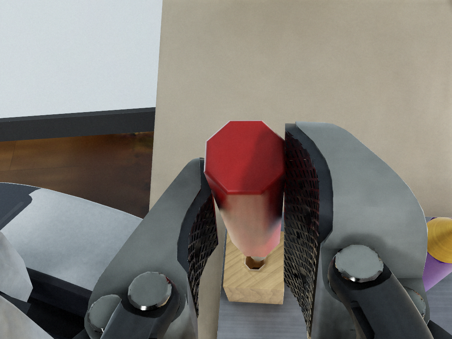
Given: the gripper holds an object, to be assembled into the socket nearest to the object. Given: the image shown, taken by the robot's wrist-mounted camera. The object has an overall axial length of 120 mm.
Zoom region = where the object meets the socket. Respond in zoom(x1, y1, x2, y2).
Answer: zoom(190, 210, 290, 310)
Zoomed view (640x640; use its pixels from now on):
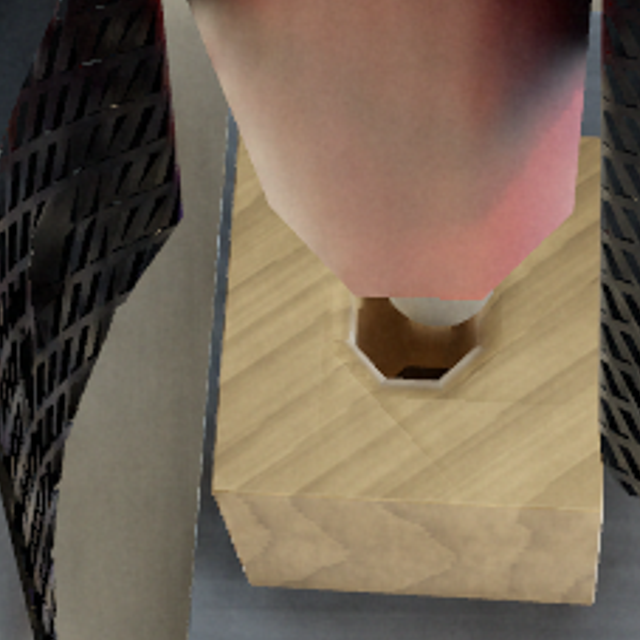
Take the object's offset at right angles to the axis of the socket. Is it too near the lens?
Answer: Yes
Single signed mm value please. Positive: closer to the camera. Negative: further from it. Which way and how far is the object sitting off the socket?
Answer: 2.6
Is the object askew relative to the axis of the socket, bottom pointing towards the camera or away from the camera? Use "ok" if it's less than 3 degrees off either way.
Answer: away
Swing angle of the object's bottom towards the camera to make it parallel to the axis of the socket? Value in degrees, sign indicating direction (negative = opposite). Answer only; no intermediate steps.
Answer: 7
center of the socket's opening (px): [413, 310]
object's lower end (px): [439, 269]
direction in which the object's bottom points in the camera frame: [0.09, 0.35, 0.93]
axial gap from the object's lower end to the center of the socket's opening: 17.8 mm
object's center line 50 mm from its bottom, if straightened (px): [415, 2]
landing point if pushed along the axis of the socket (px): [445, 339]
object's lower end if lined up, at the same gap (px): [405, 238]
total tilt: 7 degrees
